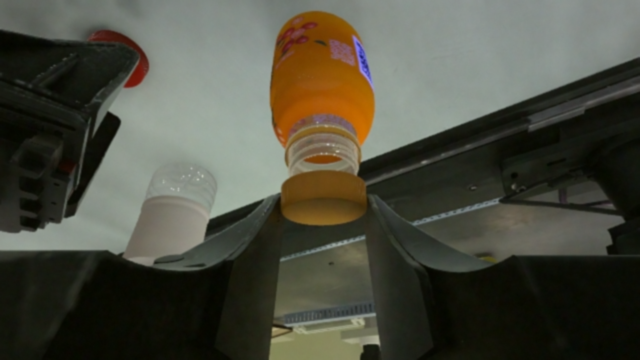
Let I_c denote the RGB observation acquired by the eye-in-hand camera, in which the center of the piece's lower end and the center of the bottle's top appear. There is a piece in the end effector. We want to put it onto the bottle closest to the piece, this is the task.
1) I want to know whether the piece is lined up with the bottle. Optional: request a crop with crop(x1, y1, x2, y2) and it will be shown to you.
crop(270, 120, 400, 250)
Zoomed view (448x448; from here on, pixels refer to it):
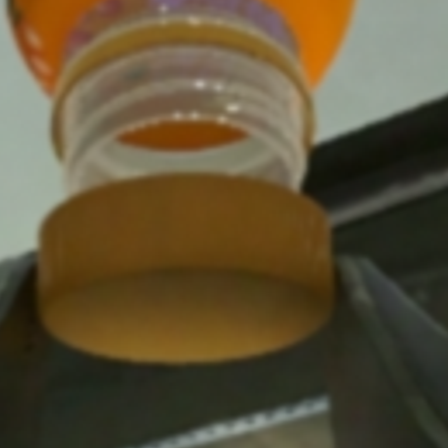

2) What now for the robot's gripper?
Tilt the piece's tail end 12 degrees toward the viewer, pivoting on its leading end. Move the piece 2 mm away from the viewer. Then push it straight on.
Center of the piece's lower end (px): (183,238)
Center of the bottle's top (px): (184,193)
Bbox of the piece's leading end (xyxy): [37, 171, 330, 290]
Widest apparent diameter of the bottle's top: 232 px
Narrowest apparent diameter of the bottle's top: 144 px
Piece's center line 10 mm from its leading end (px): (185,307)
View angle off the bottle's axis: 52 degrees
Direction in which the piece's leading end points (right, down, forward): [-0.02, -0.90, 0.43]
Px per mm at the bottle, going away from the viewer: 4.3
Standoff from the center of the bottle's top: 10 mm
